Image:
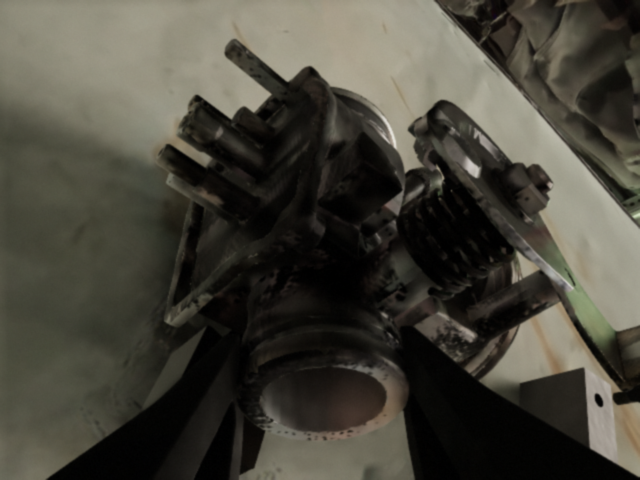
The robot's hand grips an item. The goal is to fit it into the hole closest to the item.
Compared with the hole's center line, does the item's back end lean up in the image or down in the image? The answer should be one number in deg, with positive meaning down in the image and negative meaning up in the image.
+2
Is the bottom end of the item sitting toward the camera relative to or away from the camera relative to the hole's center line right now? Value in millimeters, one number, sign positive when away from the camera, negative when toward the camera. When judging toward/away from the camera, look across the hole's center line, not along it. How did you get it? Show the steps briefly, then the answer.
Leading end at (615, 399), hole at (598, 400)
Gap along the axis ≈ 7.5 mm
Pushed straight in, it lands at (597, 402)
Its miss has a component of 2.2 px toward the camera
Scale that way ≈ 1.37 px/mm
Offset = 2.2 / 1.37 = 1.6 mm
So: -1.6
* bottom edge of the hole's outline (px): (601, 407)
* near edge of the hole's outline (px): (595, 400)
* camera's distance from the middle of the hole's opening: 23.6 cm
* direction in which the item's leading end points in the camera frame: [-0.50, 0.39, 0.77]
